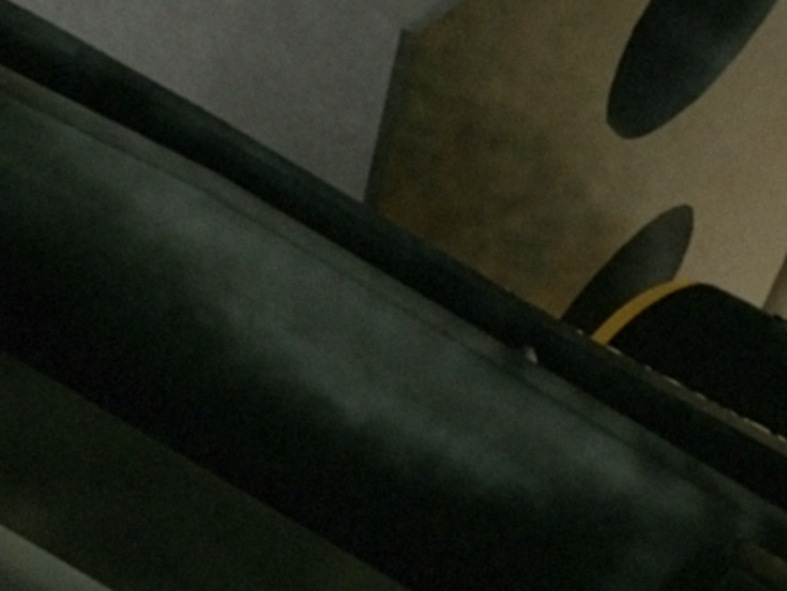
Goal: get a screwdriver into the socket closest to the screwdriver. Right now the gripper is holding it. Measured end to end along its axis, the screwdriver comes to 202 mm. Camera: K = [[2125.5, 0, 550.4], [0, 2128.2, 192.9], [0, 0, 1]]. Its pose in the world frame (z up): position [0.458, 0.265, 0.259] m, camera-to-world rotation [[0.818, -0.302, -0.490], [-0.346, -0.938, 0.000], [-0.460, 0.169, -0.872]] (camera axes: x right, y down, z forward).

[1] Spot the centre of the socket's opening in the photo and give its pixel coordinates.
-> x=598, y=333

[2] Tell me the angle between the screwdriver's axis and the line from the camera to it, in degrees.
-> 65

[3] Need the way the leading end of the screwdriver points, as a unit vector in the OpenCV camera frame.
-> [-0.64, -0.60, 0.48]

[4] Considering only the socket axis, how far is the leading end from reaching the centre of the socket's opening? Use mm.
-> 2.1 mm

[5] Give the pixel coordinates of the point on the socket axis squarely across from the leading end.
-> x=615, y=346

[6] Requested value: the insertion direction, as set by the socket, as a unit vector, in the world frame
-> [-0.59, 0.81, 0.00]

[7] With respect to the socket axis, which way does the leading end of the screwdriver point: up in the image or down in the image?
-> Up

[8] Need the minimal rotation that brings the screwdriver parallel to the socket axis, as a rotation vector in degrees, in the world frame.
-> [11, 8, 0]

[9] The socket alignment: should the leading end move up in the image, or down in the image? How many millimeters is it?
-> 0.3 mm down

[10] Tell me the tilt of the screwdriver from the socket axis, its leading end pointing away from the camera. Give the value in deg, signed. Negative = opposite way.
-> 12

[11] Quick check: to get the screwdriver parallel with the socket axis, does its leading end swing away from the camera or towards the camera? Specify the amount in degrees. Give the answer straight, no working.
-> 12° towards

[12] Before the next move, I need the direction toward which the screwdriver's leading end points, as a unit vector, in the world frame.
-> [-0.58, 0.78, -0.23]

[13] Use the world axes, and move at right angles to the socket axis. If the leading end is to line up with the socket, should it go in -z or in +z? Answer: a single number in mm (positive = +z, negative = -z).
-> 0.3

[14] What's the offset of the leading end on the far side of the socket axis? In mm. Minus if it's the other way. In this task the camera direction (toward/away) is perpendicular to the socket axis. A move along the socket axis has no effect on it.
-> 0.2

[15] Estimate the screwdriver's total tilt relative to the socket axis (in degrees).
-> 13
